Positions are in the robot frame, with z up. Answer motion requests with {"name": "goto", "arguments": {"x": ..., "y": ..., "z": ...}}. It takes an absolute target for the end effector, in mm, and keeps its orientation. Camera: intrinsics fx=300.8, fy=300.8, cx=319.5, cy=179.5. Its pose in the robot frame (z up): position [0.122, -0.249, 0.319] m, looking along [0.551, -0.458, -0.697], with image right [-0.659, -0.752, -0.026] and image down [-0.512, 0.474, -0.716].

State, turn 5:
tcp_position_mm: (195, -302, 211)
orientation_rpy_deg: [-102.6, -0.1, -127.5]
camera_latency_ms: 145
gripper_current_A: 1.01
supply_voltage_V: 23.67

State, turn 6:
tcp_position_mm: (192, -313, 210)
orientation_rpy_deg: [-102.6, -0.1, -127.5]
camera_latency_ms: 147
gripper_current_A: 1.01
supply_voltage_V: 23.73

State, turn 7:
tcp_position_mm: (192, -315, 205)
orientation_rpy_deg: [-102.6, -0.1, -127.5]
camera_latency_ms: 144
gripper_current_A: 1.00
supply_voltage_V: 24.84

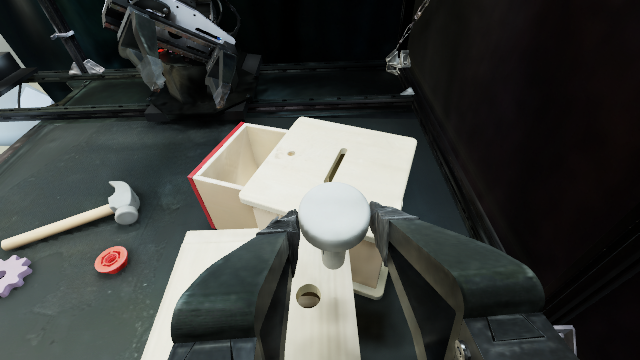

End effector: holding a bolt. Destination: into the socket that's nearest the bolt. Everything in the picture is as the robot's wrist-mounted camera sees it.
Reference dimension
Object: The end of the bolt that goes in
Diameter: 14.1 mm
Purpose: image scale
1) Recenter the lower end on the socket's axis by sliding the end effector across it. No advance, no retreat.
{"name": "goto", "arguments": {"x": 196, "y": -297, "z": 205}}

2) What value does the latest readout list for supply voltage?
24.84 V

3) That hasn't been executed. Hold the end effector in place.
{"name": "goto", "arguments": {"x": 192, "y": -315, "z": 205}}
